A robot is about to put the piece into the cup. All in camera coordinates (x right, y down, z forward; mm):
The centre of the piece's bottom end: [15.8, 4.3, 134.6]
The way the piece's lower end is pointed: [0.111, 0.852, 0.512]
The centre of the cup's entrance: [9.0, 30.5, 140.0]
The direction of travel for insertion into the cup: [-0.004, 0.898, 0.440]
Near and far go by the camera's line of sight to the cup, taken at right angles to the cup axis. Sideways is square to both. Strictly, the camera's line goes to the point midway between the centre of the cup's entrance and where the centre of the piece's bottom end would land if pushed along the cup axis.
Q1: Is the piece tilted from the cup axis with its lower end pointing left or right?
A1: Right
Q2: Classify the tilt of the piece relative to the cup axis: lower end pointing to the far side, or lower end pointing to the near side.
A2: Far side
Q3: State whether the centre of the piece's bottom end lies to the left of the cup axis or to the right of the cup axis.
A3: Right
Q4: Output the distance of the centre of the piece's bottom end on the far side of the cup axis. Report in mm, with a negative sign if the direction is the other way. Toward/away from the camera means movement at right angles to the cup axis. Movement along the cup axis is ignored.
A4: 7.4
